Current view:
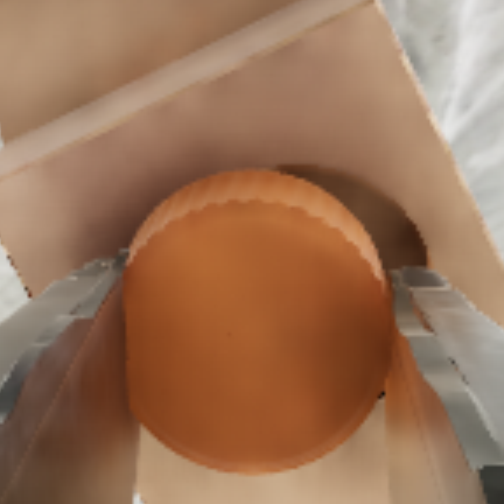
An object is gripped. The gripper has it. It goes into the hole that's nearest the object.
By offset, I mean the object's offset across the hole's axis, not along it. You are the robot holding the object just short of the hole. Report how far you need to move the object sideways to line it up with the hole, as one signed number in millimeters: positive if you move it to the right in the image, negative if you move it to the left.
+4.8 mm
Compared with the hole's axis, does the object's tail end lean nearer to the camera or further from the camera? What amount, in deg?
Nearer, 5°
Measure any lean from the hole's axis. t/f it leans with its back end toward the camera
true
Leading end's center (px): [251, 300]
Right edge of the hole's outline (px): [436, 299]
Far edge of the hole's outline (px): [295, 423]
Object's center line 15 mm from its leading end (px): [248, 340]
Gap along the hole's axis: 1.6 mm
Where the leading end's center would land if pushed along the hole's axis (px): [251, 295]
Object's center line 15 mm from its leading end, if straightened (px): [248, 354]
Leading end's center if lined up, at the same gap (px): [296, 302]
